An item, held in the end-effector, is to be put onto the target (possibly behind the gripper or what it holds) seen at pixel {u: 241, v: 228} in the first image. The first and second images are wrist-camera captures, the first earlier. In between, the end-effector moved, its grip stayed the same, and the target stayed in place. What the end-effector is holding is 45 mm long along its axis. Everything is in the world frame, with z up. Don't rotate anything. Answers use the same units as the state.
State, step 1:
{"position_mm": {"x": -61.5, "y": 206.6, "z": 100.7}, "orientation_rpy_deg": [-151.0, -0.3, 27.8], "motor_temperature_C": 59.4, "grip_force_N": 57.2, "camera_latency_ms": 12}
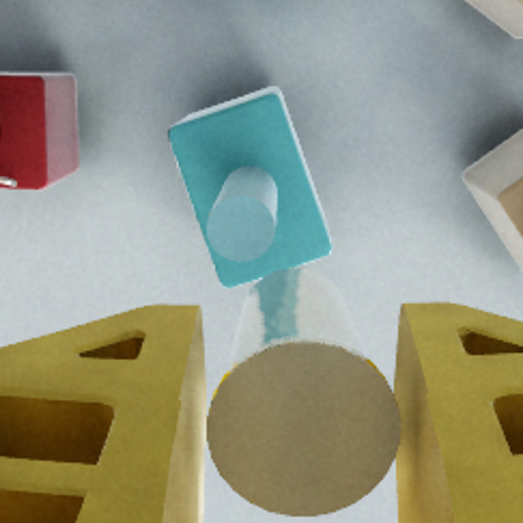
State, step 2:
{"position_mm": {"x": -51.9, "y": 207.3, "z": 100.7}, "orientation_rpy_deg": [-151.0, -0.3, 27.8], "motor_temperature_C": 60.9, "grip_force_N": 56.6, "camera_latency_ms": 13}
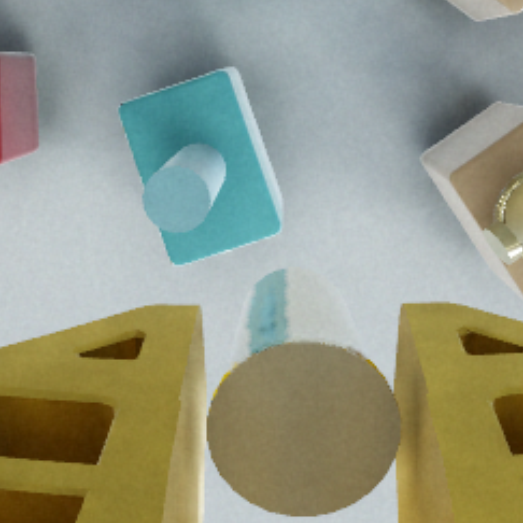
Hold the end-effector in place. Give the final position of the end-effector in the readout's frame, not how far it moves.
{"x": -51.9, "y": 207.3, "z": 100.7}
